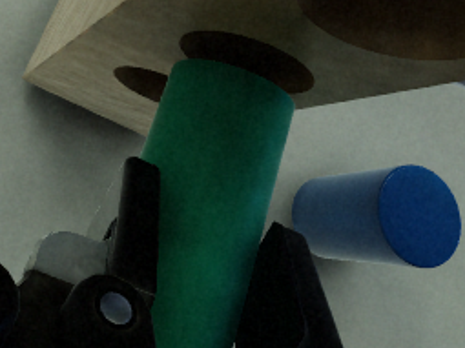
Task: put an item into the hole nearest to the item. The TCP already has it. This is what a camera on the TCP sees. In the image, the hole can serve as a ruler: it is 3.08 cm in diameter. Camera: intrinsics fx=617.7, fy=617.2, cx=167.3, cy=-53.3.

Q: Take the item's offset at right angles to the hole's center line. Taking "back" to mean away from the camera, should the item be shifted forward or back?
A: forward
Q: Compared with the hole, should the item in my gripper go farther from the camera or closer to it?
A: It should go closer to the camera.
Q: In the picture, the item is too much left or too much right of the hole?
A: Too much left
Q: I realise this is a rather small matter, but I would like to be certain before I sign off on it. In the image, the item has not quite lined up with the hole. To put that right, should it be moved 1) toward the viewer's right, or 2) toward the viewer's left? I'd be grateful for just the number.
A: 1
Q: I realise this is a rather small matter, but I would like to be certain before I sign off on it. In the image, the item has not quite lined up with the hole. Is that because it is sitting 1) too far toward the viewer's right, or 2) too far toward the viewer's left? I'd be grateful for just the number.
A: 2
